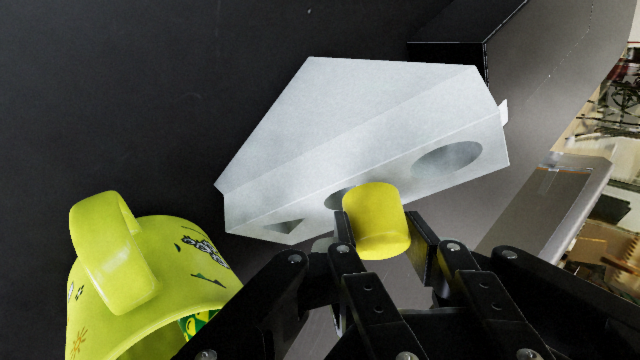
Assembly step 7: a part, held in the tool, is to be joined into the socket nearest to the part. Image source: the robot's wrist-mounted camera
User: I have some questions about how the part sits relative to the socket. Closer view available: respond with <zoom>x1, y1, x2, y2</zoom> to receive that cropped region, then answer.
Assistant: <zoom>320, 130, 490, 300</zoom>
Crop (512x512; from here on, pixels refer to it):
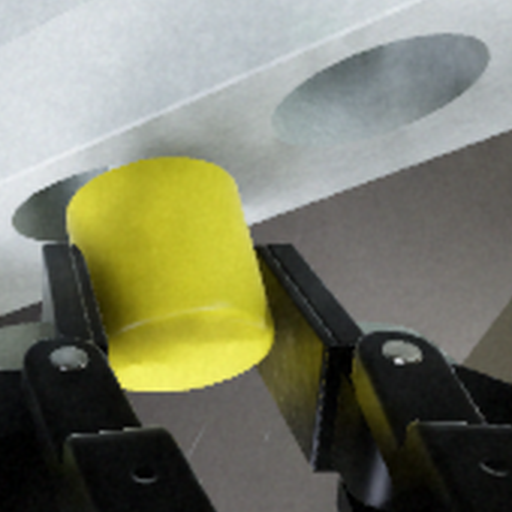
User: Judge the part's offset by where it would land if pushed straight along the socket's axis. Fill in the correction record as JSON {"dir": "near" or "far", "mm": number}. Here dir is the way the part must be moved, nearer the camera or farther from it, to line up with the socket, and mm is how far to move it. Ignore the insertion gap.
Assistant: {"dir": "far", "mm": 4}
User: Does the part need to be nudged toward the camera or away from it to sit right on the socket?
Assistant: Away from it
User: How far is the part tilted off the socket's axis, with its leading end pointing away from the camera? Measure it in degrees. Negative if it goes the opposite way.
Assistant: 11
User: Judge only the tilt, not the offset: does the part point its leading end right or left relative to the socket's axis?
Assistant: right
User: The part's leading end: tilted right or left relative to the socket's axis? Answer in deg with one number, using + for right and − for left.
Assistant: 3
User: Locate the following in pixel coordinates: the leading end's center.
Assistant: (151, 207)
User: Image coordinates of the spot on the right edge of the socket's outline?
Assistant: (195, 182)
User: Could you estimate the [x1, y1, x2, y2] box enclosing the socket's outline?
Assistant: [11, 162, 195, 242]
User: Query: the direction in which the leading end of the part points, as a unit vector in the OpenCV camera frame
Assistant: [-0.07, -0.80, 0.60]
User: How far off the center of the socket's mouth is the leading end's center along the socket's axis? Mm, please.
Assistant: 4 mm
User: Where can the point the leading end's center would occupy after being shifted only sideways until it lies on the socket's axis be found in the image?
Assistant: (108, 225)
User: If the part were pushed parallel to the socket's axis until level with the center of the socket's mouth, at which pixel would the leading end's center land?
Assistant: (146, 187)
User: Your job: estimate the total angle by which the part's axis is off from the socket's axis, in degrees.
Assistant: 12°
